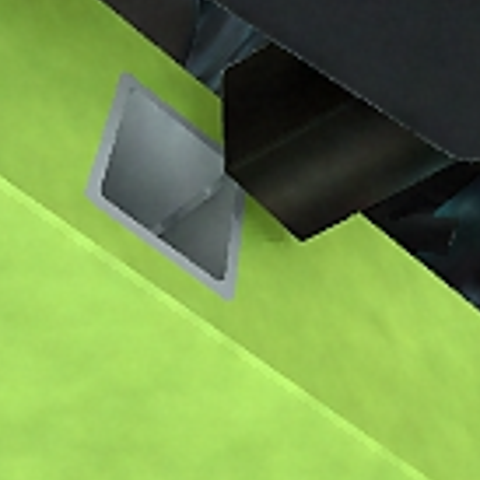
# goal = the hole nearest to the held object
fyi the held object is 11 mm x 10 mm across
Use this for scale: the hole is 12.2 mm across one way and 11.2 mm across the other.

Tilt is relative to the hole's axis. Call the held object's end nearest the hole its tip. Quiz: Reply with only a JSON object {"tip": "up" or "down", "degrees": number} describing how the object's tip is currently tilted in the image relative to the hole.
{"tip": "up", "degrees": 8}
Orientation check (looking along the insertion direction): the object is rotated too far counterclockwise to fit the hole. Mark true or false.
True
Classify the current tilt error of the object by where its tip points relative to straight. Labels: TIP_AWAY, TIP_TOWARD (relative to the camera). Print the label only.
TIP_TOWARD
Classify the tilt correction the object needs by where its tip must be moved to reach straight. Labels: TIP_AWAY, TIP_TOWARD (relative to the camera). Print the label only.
TIP_AWAY
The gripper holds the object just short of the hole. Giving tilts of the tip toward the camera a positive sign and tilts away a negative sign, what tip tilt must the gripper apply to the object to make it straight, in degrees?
-6°
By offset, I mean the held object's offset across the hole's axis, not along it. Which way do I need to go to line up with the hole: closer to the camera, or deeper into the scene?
Closer to the camera.
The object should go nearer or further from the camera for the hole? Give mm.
Nearer, 5.4 mm.
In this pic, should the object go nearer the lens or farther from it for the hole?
Nearer
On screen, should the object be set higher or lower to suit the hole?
higher
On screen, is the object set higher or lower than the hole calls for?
lower
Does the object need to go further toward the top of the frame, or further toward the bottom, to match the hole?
Further toward the top
